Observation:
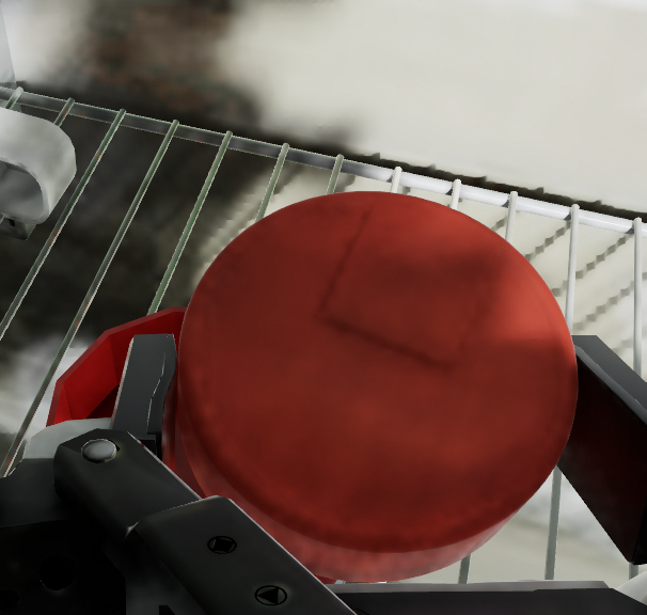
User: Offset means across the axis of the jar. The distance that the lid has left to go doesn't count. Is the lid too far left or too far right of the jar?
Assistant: right
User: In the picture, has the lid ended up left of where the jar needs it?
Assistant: No
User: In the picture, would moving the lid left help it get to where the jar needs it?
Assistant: Yes
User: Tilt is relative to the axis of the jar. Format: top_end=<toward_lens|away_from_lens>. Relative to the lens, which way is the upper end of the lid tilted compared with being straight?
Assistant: top_end=toward_lens
